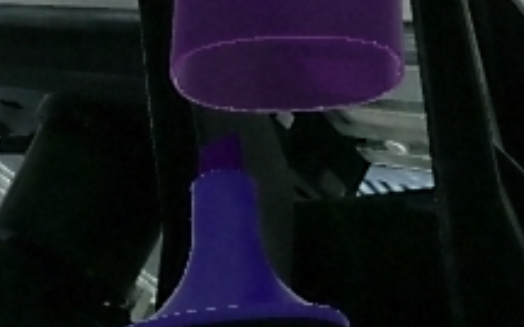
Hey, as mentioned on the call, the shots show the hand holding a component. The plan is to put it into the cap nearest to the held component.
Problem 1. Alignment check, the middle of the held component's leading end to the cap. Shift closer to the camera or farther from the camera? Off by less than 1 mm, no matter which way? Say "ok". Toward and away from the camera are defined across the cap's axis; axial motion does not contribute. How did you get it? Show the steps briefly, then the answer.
Leading end at (221, 135), cap at (287, 75)
Gap along the axis ≈ 2.2 mm
Pushed straight in, it lands at (221, 119)
Its miss has a component of 45.1 px farther from the camera
Scale that way ≈ 4.43 px/mm
Offset = 45.1 / 4.43 = 10.2 mm
Answer: Closer
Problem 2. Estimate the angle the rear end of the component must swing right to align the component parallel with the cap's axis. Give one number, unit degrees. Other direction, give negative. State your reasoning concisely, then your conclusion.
Leading end at (221, 135)
20 mm back along its center line: (229, 287)
If it were straight, that would be at (217, 288)
The difference has a component of 11.8 px right
At about 8.47 px/mm, that's 11.8 / 8.47 = 1.4 mm
Its rear end leans asin(1.4 / 20) = 4° that way, so its leading end points left
Answer: -4
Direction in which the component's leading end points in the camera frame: [-0.06, -0.96, 0.27]
